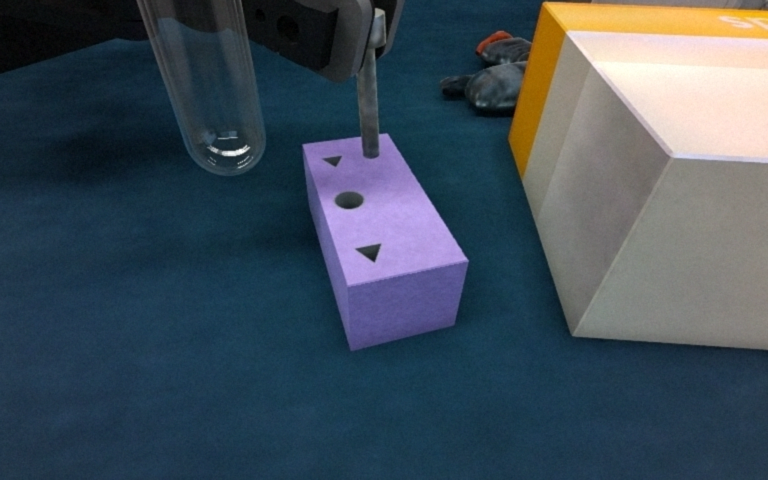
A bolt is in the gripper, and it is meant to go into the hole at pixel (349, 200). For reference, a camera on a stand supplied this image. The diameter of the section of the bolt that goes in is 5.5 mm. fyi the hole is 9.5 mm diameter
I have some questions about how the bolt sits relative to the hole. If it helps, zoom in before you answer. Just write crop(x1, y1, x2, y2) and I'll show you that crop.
crop(240, 10, 460, 230)
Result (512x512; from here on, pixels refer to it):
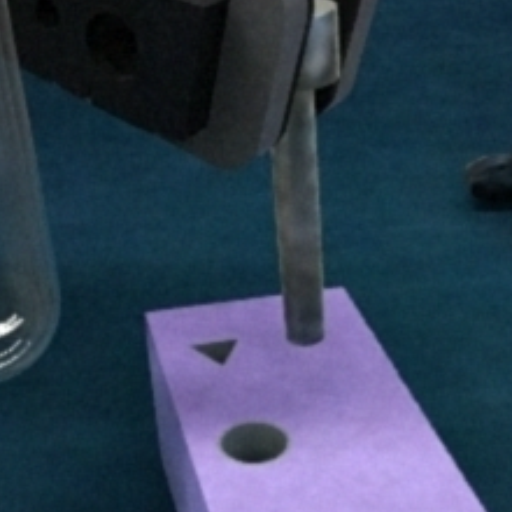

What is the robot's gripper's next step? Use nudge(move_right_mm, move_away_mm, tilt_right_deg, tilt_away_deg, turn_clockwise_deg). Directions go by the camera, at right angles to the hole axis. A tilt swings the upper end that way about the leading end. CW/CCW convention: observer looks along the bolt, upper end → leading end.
nudge(-7.6, -5.5, 3, -2, 0)
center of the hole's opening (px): [254, 442]
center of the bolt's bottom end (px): [305, 337]
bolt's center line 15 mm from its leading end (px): [299, 234]
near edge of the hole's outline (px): [254, 463]
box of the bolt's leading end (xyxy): [285, 328, 325, 347]
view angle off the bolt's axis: 61 degrees
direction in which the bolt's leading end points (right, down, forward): [0.04, 0.76, 0.65]
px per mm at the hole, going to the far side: 4.2
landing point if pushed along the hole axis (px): [305, 419]
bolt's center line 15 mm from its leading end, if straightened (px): [306, 236]
